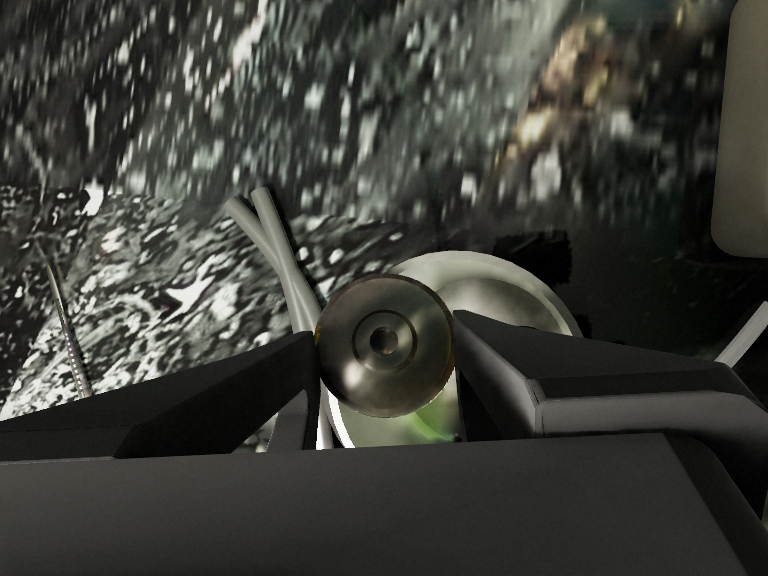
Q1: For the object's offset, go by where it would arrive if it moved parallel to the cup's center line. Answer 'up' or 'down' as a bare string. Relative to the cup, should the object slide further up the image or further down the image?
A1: down
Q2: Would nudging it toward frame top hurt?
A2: Yes
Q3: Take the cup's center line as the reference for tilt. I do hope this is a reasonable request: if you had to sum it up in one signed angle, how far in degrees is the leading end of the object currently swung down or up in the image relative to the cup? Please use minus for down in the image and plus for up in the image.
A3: -14°
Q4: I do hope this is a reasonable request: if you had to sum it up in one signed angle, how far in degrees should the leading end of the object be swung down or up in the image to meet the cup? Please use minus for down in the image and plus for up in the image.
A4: +14°
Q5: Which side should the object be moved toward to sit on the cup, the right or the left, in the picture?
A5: right
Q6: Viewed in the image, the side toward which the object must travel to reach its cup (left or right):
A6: Right
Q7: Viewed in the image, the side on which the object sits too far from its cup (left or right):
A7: Left
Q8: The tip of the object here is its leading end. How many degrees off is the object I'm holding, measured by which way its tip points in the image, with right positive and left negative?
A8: -10°
